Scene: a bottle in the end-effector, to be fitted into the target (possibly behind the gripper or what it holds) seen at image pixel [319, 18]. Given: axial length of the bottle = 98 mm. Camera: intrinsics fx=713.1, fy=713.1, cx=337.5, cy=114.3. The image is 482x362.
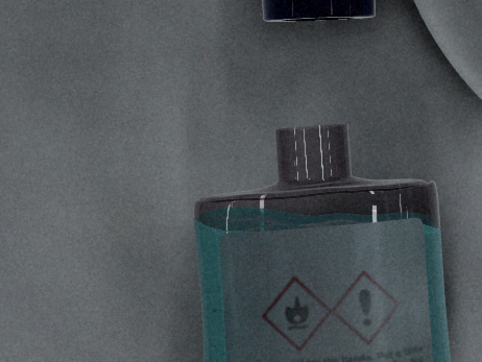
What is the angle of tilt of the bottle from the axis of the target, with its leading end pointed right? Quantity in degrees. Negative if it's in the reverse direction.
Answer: -1
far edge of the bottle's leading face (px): [311, 128]
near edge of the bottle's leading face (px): [310, 125]
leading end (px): [311, 127]
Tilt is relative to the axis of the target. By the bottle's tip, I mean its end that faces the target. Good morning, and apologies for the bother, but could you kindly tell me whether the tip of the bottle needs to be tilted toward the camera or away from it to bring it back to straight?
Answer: Toward
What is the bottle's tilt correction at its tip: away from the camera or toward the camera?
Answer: The tip needs 8° toward the camera.
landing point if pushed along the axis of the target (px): [304, 19]
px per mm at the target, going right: 5.1
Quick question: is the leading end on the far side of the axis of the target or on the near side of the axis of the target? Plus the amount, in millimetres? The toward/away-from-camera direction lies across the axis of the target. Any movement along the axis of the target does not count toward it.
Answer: Unclear from this view: probably between 3.0 mm to the near side and 18.0 mm to the far side. A closer look or another angle would help.
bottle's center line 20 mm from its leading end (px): [318, 225]
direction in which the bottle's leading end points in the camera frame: [-0.07, -1.00, 0.05]
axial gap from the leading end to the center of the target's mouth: 21.9 mm
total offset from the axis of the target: 3.8 mm
